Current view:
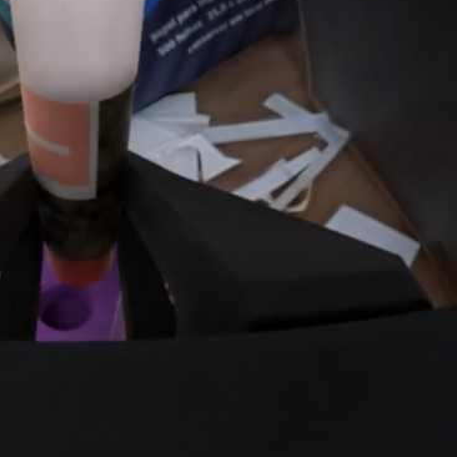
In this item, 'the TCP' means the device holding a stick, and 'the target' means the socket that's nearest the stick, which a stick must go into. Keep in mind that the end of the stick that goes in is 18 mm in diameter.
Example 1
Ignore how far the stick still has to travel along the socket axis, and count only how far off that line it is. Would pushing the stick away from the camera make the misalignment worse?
Yes
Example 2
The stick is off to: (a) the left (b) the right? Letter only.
b
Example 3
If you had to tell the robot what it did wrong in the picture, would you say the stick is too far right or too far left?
I'd say it's too far right.
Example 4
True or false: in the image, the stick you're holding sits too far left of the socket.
False
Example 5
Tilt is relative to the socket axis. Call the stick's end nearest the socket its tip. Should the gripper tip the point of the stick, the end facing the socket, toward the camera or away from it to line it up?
Away from it
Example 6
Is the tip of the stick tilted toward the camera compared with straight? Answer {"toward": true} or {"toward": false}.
{"toward": true}
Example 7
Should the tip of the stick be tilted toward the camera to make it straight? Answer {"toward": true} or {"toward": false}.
{"toward": false}
